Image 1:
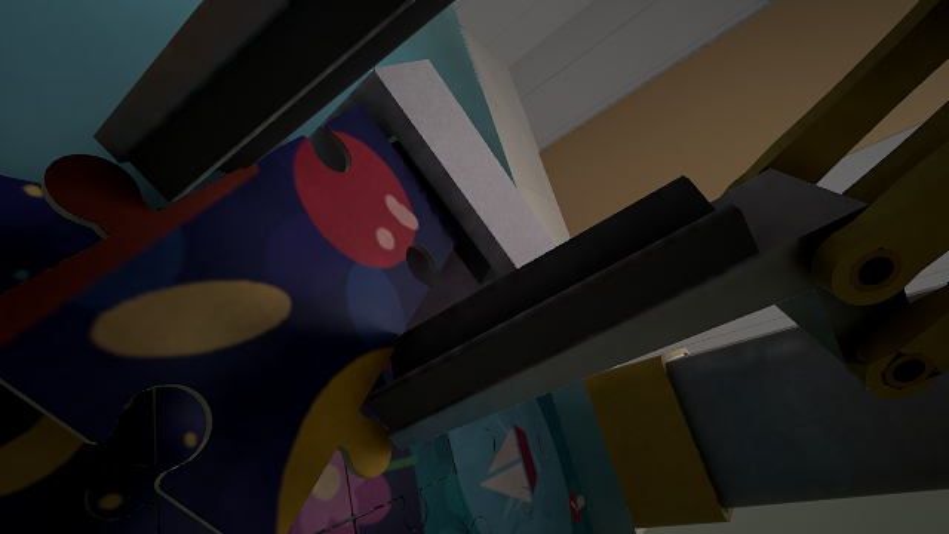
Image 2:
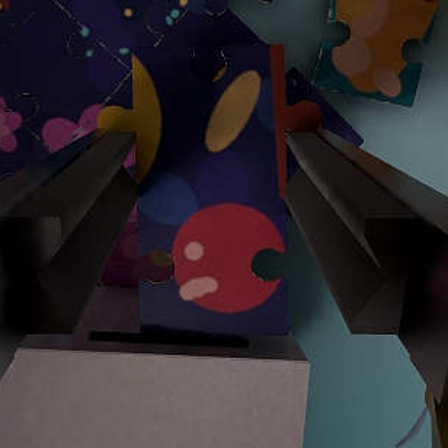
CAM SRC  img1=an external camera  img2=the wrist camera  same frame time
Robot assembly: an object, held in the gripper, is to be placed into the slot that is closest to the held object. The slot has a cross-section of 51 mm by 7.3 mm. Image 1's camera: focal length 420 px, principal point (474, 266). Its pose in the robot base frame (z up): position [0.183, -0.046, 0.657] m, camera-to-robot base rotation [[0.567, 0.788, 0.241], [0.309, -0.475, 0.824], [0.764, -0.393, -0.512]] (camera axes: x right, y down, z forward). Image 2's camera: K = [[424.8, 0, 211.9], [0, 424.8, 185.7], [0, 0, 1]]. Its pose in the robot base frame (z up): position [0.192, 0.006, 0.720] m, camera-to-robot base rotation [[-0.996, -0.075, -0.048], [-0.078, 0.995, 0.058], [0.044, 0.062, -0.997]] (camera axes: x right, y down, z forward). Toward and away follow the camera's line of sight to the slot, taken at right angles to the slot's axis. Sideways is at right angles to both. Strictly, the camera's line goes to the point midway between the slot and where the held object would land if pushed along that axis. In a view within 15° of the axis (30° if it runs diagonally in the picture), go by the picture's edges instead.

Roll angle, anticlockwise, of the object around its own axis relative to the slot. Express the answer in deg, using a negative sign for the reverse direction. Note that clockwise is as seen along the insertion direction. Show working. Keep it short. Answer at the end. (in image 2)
Across its leading end, its midline runs from (141, 337) to (287, 334)
Matched to the slot, that would run from (140, 339) to (286, 332)
So it's rolled about 4° clockwise
Answer: -4

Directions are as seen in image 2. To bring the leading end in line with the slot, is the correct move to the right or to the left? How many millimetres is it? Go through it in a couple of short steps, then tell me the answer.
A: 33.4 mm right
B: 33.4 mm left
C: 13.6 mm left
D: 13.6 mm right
Leading end at (214, 336), slot at (170, 339)
Gap along the axis ≈ 2.3 mm
Pushed straight in, it lands at (214, 343)
Its miss has a component of 43.9 px to the right
Scale that way ≈ 3.22 px/mm
Offset = 43.9 / 3.22 = 13.6 mm
Answer: C

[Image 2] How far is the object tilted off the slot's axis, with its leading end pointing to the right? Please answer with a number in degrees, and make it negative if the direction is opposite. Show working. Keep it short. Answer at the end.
Leading end at (214, 336)
50 mm back along its center line: (210, 174)
If it were straight, that would be at (227, 175)
The difference has a component of 16.4 px to the left
At about 3.29 px/mm, that's 16.4 / 3.29 = 5.0 mm
Its tail end leans asin(5.0 / 50) = 6° that way, so its leading end points to the right
Answer: 6
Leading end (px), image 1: (411, 176)
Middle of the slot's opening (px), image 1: (439, 214)
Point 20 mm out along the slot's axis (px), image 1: (410, 243)
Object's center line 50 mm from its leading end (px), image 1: (311, 278)
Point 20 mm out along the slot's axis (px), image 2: (175, 276)
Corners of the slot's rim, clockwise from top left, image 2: (89, 330), (249, 338), (253, 348), (84, 340)
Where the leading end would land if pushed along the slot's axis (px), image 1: (415, 174)
